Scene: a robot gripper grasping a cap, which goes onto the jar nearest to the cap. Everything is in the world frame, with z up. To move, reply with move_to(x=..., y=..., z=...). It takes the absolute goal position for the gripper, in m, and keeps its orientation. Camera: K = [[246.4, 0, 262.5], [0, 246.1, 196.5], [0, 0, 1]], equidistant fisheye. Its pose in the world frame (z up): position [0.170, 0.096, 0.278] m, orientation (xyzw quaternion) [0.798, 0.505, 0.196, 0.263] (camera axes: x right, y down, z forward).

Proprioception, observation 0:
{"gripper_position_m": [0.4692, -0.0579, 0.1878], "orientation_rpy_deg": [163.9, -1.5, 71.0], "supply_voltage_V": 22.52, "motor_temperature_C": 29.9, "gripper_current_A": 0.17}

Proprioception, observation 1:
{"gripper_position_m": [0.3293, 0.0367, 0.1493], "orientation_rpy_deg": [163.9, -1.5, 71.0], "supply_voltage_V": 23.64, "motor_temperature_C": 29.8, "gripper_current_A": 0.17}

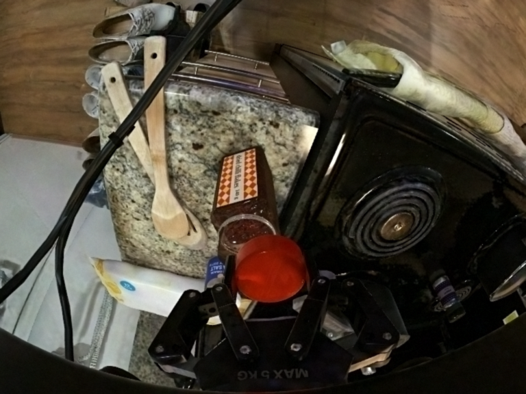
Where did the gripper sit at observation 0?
[0.4692, -0.0579, 0.1878]
